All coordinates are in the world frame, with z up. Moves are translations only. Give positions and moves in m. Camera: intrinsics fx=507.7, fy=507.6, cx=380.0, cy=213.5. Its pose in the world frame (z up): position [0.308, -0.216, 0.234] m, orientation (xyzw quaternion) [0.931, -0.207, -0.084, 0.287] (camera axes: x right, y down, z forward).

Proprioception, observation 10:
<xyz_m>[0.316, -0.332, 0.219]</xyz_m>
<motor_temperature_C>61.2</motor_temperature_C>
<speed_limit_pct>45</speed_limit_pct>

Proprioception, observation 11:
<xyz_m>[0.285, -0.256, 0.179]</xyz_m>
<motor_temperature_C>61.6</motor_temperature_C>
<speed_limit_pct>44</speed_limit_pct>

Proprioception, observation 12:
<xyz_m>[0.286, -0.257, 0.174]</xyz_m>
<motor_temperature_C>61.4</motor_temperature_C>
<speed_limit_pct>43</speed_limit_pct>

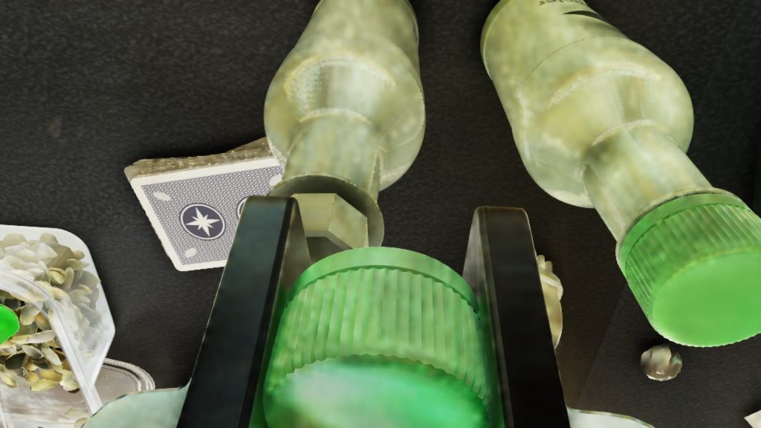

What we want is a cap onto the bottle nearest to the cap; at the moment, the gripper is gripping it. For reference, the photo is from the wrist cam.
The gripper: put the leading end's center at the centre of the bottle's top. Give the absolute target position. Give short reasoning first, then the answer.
Now at [0.286, -0.257, 0.174]
Move by [-0.018, -0.005, -0.022]
x: 0.286 - 0.018 = 0.268
y: -0.257 - 0.005 = -0.262
z: 0.174 - 0.022 = 0.152
So: [0.268, -0.262, 0.152]
